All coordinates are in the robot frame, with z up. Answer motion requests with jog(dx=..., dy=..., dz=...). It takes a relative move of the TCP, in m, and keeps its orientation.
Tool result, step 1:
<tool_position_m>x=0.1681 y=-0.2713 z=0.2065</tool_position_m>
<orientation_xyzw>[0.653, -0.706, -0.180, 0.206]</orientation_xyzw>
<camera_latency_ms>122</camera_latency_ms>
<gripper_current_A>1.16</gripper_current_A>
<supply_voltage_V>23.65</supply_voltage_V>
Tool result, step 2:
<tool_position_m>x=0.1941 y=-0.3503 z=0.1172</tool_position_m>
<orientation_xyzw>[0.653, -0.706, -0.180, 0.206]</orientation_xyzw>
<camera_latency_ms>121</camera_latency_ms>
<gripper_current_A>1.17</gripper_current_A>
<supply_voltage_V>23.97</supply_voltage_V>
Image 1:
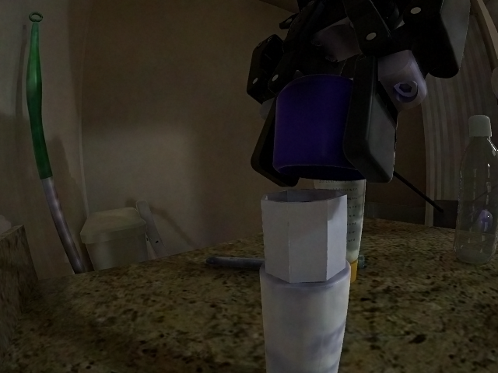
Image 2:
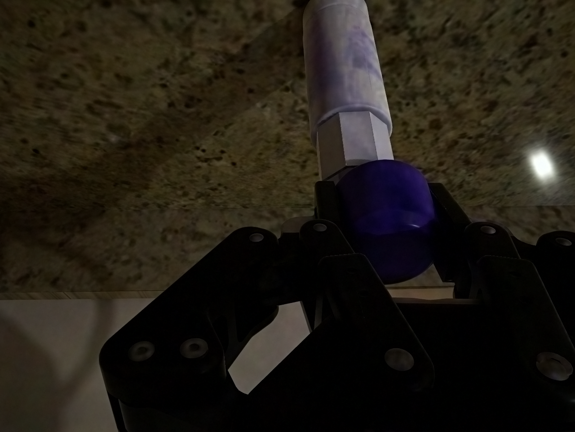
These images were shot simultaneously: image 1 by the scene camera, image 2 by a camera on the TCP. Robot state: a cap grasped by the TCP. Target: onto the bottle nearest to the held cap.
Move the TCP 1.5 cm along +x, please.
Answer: jog(dx=0.0150, dy=0.0000, dz=0.0000)
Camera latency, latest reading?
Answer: 121 ms
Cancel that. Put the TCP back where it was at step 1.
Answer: jog(dx=-0.0260, dy=0.0790, dz=0.0893)
